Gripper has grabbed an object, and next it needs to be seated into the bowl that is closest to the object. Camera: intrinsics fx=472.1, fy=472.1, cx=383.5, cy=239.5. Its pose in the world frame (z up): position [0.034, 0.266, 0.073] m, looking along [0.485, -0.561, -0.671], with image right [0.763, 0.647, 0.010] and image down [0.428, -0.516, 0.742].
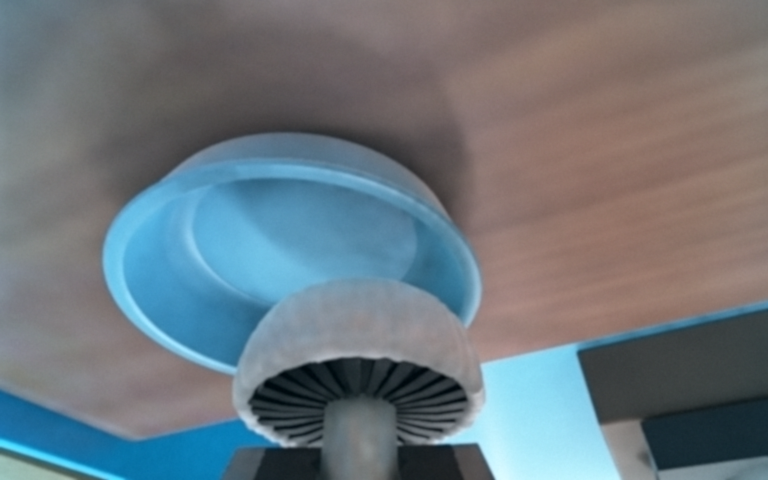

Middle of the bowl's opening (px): (299, 306)
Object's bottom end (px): (361, 325)
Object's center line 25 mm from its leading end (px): (359, 448)
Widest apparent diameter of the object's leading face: 173 px
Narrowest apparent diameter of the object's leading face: 96 px
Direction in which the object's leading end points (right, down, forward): [-0.02, -0.73, 0.68]
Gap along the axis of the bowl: 1.2 mm
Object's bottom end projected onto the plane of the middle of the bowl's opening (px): (361, 320)
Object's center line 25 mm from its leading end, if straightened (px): (358, 449)
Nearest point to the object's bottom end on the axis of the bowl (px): (299, 311)

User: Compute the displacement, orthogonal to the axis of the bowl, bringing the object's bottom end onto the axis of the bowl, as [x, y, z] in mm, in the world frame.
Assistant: [-12.9, -3.8, 0.0]

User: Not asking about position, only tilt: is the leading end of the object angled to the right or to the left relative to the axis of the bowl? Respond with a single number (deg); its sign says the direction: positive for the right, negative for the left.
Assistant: -0.4

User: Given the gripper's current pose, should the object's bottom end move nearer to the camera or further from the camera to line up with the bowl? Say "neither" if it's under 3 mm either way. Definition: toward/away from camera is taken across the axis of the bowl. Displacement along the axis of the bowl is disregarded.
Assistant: Nearer

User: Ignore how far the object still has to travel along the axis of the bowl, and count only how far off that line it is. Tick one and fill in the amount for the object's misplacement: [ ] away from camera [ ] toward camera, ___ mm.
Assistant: Away from camera, 3.8 mm

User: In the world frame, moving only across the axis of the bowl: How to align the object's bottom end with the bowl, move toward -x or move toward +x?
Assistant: -x

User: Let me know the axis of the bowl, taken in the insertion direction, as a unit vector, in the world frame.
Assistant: [0.00, 0.00, -1.00]

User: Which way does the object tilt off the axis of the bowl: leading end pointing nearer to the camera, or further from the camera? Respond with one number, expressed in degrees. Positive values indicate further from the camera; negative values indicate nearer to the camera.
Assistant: 1.1
